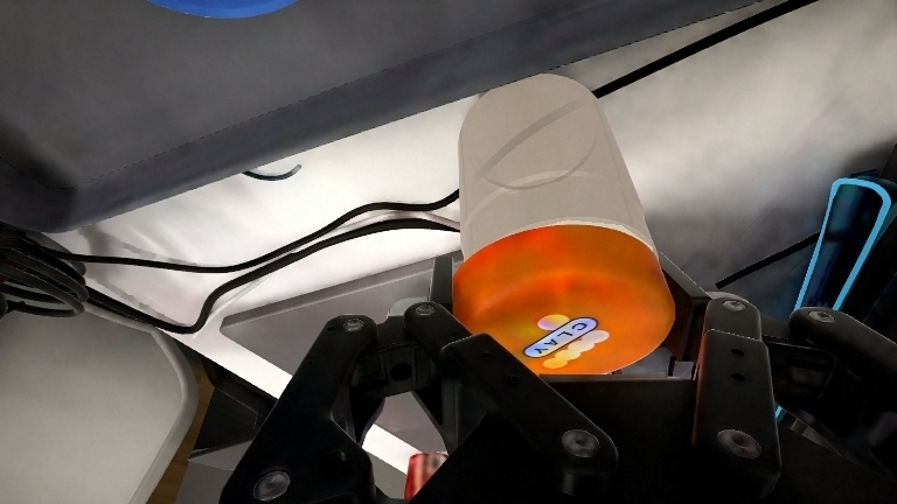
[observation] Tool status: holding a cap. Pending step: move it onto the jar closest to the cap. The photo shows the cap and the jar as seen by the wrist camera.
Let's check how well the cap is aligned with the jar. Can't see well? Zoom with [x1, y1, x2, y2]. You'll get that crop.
[400, 100, 740, 440]
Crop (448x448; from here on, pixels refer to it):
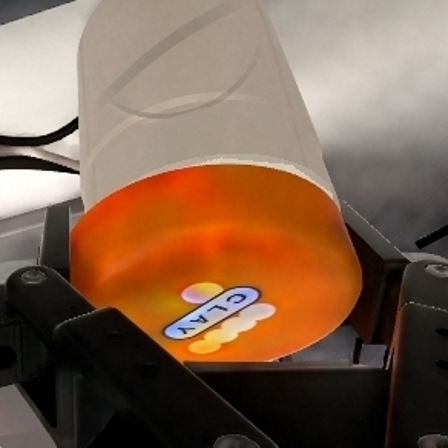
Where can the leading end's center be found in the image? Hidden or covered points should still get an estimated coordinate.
(198, 253)
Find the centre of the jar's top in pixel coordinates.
(209, 241)
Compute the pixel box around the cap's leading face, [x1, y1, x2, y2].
[64, 162, 341, 317]
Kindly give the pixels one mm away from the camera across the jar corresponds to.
2.1
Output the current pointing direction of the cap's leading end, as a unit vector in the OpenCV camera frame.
[-0.01, -0.78, 0.63]
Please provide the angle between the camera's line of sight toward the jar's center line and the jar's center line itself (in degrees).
55.6
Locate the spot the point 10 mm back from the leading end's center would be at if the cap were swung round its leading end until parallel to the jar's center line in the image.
(204, 286)
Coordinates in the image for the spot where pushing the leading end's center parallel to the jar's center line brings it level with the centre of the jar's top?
(197, 243)
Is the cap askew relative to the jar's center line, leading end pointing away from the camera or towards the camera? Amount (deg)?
0.8 degrees towards
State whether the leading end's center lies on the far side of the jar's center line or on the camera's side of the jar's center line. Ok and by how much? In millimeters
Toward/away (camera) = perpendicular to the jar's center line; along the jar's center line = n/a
0 mm
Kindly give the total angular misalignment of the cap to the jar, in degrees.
0.8
